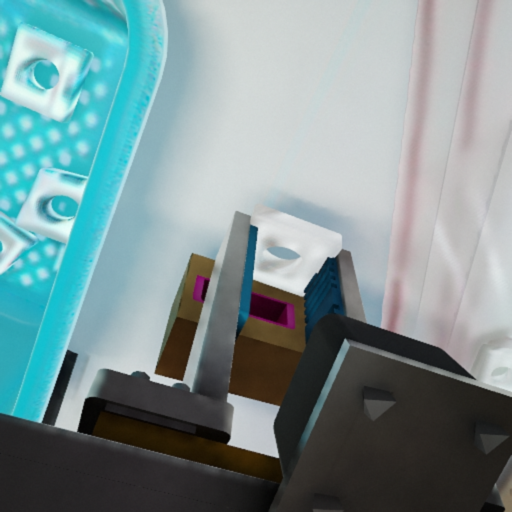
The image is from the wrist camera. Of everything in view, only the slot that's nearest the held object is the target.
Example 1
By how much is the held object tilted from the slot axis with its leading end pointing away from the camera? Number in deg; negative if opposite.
6
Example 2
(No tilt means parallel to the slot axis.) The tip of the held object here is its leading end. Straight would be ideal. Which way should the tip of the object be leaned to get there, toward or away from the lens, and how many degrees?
Toward the lens, 6°
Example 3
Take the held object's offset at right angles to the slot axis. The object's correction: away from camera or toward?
Away from the camera.
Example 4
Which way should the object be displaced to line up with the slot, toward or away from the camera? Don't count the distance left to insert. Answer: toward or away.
away
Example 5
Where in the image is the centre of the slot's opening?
(245, 302)
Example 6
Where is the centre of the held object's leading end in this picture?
(268, 279)
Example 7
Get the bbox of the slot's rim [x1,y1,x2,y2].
[200, 278, 287, 325]
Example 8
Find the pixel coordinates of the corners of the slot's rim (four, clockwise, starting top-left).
(204, 278), (286, 304), (287, 325), (200, 299)
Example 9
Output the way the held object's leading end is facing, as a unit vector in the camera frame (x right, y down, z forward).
[-0.34, 0.67, 0.66]
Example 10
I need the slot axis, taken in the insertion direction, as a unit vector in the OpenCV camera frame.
[-0.36, 0.74, 0.57]
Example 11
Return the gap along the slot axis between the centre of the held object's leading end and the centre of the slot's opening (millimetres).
18 mm
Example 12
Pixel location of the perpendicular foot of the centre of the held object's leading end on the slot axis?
(261, 271)
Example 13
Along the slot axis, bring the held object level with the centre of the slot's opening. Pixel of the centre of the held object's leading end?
(252, 310)
